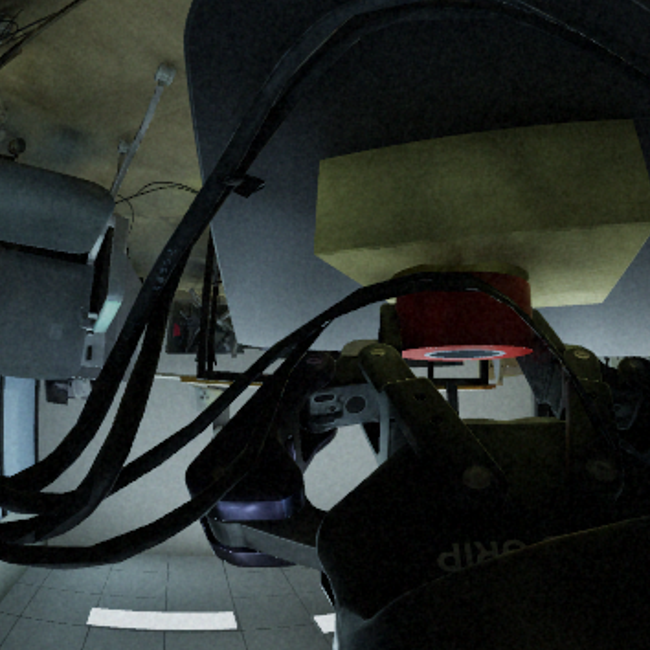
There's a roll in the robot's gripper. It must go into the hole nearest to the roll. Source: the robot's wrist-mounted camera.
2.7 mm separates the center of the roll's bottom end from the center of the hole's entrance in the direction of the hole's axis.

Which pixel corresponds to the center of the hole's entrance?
x=459, y=281
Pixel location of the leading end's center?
x=463, y=290
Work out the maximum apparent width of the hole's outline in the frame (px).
140
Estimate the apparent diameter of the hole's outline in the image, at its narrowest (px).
37
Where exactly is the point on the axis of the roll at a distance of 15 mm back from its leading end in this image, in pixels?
x=464, y=329
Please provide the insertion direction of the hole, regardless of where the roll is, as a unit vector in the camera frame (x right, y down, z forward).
[0.01, -0.98, 0.21]
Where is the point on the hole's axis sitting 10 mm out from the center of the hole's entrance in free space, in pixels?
x=460, y=307
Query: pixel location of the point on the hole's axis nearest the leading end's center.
x=459, y=288
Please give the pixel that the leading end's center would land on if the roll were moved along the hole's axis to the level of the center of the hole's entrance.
x=462, y=283
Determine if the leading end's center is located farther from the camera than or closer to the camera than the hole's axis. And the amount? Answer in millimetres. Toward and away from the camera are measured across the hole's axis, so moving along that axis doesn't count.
Unclear from this view: probably between 7.0 mm closer and 5.0 mm farther. A closer look or another angle would help.
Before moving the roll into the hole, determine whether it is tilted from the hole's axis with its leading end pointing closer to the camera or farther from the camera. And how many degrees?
1 degree farther
